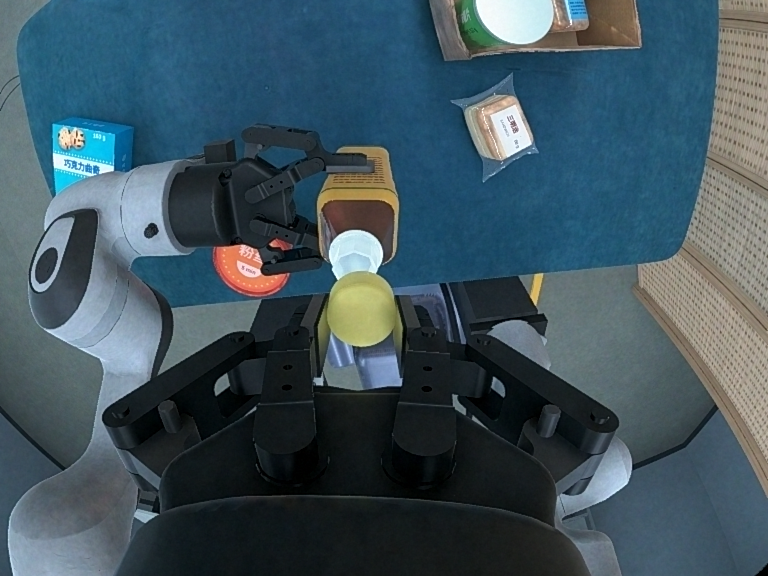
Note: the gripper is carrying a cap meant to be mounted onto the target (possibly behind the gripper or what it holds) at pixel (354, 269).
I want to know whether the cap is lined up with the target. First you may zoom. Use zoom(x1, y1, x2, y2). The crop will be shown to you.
zoom(300, 200, 480, 380)
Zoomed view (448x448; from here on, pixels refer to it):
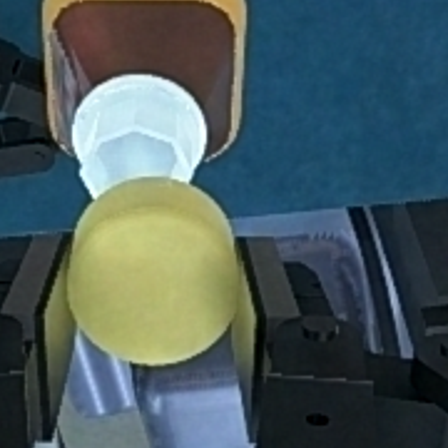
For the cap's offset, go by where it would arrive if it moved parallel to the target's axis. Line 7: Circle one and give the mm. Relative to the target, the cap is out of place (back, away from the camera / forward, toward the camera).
Forward, toward the camera, 5.0 mm
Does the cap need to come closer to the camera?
No.
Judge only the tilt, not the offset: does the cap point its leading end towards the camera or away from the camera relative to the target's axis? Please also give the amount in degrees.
14 degrees away
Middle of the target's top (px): [136, 173]
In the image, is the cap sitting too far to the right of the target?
Yes
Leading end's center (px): [153, 252]
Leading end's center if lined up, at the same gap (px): [129, 272]
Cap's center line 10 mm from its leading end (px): [153, 274]
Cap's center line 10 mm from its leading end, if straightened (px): [152, 286]
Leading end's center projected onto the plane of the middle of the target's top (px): [157, 156]
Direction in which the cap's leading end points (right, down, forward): [-0.06, -0.36, 0.93]
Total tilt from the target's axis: 14 degrees
